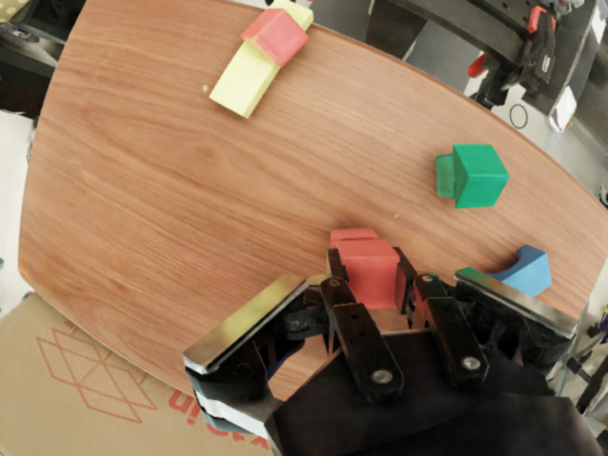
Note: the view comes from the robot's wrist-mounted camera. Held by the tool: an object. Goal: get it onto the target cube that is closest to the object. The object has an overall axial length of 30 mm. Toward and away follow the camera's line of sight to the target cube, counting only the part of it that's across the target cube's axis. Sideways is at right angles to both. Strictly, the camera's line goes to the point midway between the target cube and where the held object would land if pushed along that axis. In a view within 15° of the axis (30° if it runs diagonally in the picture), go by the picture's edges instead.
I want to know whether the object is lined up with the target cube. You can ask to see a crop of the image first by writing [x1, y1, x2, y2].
[300, 210, 410, 320]
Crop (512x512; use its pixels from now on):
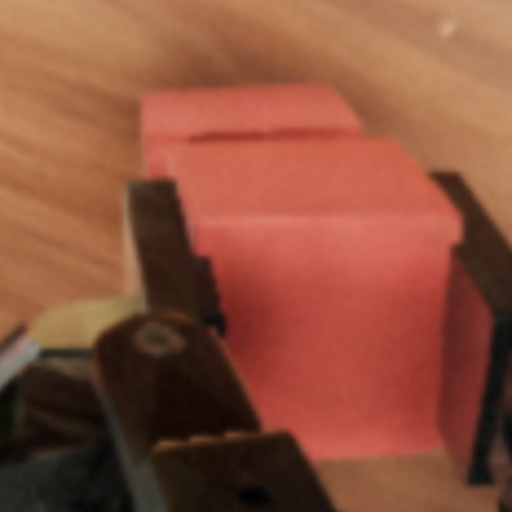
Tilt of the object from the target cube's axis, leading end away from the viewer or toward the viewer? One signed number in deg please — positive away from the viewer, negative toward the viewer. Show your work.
Leading end at x=279, y=247
30 mm back along its center line: x=325, y=339
If it were straight, that would be at x=309, y=328
The difference has a component of 16.0 px away from the viewer
At about 8.58 px/mm, that's 16.0 / 8.58 = 1.9 mm
Its rear end leans asin(1.9 / 30) = 4° that way, so its leading end points toward the viewer
Final answer: -4
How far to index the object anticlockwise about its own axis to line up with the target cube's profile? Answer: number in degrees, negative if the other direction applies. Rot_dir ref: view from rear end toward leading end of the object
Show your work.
Across its leading end, its midline runs from x=165, y=250 to x=389, y=244
Matched to the target cube, that would run from x=165, y=256 to x=389, y=237
So it's rolled about 3° clockwise
Final answer: 3
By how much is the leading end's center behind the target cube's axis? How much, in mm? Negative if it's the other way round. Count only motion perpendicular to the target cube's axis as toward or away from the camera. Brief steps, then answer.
Leading end at x=279, y=247, target cube at x=259, y=238
Gap along the axis ≈ 6.9 mm
Pushed straight on, it lands at x=273, y=232
Its miss has a component of 1.0 px toward the viewer
Scale that way ≈ 7.19 px/mm
Offset = 1.0 / 7.19 = 0.1 mm
Final answer: -0.1
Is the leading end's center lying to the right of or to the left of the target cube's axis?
right
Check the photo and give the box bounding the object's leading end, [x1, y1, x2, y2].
[163, 136, 395, 353]
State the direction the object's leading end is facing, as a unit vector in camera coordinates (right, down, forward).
[0.01, -0.22, 0.98]
